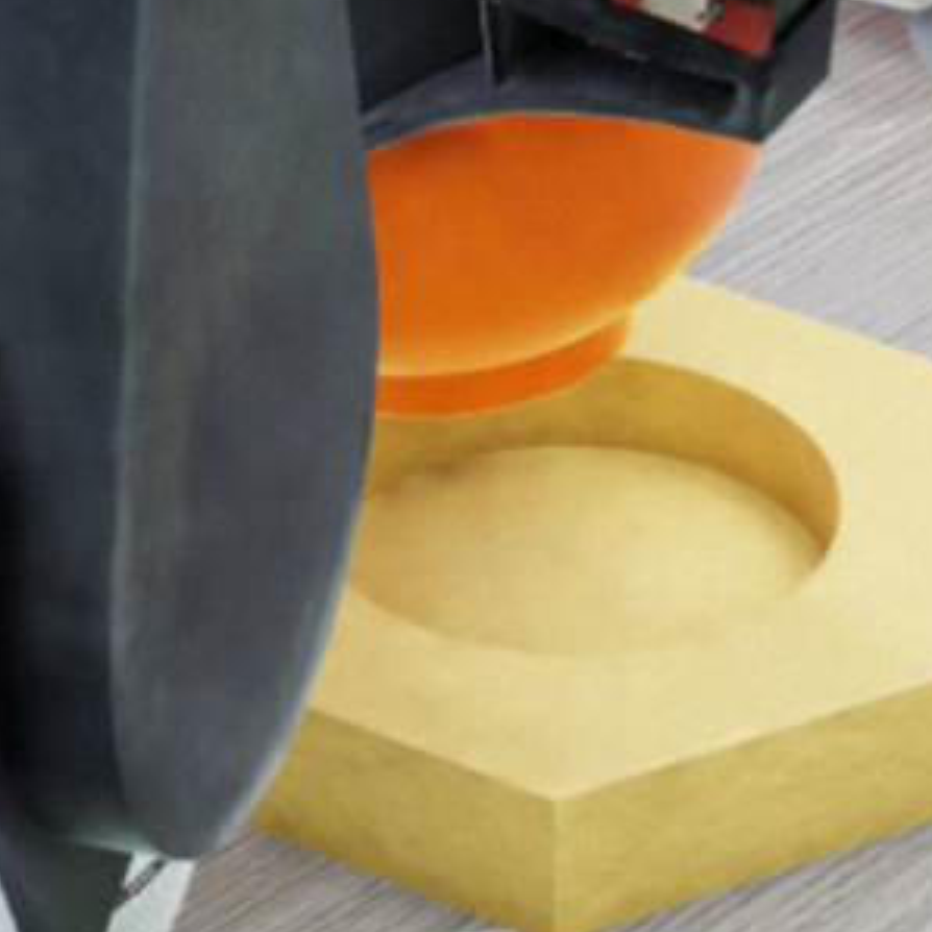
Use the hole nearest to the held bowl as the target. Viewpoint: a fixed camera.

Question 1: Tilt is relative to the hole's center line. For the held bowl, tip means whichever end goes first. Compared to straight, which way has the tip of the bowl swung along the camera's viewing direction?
Toward the camera
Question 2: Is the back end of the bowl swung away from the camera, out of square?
Yes
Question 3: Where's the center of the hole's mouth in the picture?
[574, 498]
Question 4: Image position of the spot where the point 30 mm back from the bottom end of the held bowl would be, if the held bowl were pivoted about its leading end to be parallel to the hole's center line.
[464, 170]
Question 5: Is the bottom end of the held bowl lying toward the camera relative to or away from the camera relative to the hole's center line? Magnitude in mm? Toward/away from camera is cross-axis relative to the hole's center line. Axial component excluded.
away, 10.6 mm
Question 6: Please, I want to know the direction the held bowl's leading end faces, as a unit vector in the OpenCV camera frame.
[0.08, 0.86, 0.50]
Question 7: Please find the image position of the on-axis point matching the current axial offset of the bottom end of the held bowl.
[575, 381]
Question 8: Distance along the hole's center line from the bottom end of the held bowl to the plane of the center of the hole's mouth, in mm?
21.2 mm
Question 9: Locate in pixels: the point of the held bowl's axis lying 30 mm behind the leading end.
[437, 160]
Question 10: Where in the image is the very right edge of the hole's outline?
[840, 499]
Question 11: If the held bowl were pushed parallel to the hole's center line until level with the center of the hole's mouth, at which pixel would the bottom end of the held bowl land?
[465, 458]
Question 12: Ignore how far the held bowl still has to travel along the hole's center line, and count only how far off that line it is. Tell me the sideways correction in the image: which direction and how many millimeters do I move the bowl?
Right, 16.4 mm
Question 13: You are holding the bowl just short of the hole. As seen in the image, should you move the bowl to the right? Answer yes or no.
Yes
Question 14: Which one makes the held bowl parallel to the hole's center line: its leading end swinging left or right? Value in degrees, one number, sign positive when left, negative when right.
8
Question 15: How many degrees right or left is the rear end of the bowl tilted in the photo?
8° left.
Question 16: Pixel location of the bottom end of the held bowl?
[465, 341]
